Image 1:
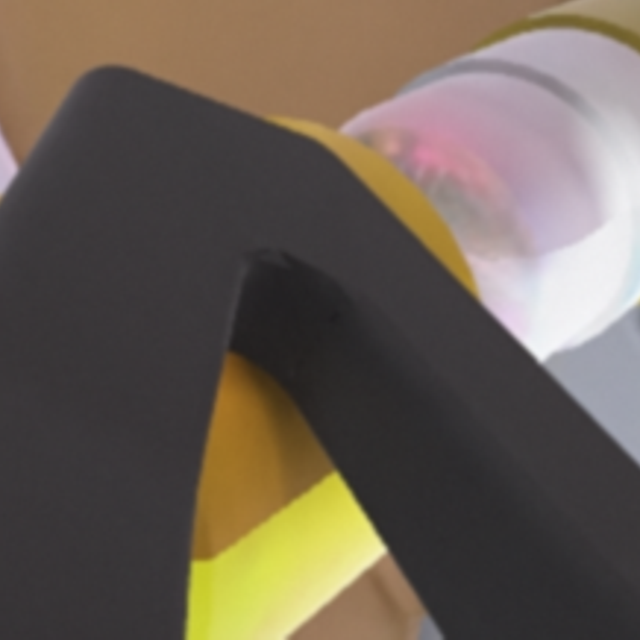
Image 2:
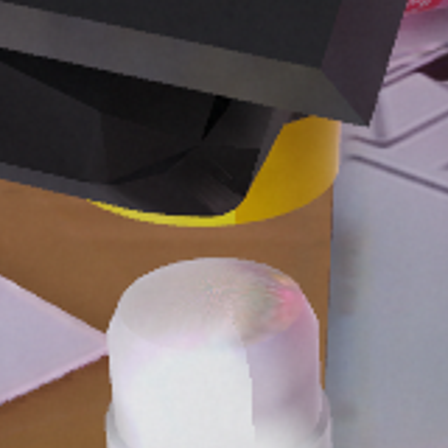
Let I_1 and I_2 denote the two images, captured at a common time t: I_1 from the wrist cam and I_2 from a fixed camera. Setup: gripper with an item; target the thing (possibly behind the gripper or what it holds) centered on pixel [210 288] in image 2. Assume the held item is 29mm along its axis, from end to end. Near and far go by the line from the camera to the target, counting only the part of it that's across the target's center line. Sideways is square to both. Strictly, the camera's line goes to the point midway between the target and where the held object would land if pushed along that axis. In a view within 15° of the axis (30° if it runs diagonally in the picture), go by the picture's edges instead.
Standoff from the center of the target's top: 14.0 mm
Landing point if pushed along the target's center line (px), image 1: (402, 264)
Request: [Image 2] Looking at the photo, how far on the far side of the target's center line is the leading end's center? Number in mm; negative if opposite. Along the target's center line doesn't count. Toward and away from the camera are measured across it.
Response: -0.1
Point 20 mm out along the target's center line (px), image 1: (233, 359)
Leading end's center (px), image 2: (200, 158)
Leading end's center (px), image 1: (290, 329)
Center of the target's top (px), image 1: (402, 261)
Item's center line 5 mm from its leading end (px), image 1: (245, 353)
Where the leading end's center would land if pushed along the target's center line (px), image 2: (209, 289)
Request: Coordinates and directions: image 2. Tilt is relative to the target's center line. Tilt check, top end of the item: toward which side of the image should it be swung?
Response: Left
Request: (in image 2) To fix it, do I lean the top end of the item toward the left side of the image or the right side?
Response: Left side
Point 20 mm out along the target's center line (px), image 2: (198, 100)
